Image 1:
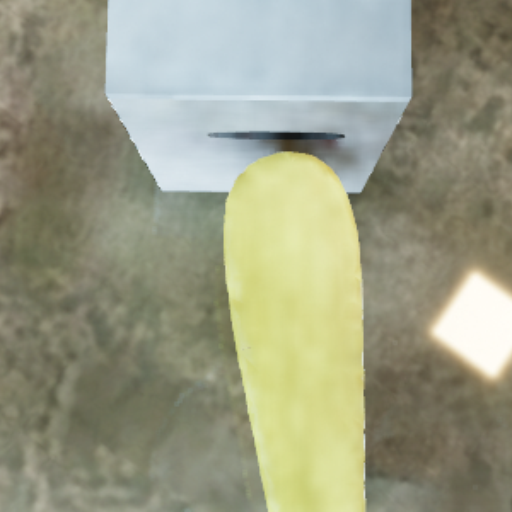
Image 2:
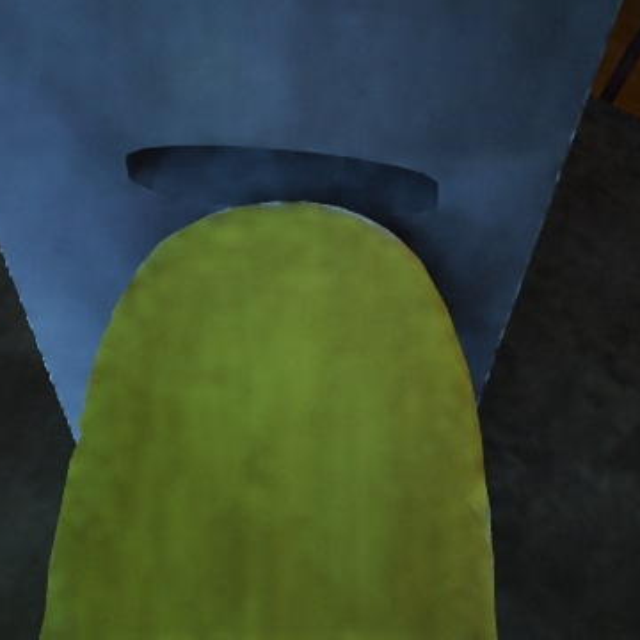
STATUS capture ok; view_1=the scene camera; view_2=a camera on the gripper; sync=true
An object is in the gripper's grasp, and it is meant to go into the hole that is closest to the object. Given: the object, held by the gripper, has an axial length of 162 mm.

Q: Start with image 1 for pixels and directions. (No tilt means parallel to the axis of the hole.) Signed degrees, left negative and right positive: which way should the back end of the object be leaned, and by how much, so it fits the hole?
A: -8°

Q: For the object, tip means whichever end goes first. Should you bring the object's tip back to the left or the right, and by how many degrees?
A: The right, 8°

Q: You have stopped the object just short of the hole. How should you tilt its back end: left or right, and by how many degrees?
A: Left, 8°

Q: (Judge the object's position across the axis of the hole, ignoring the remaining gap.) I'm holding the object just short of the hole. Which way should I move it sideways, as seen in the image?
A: Left.
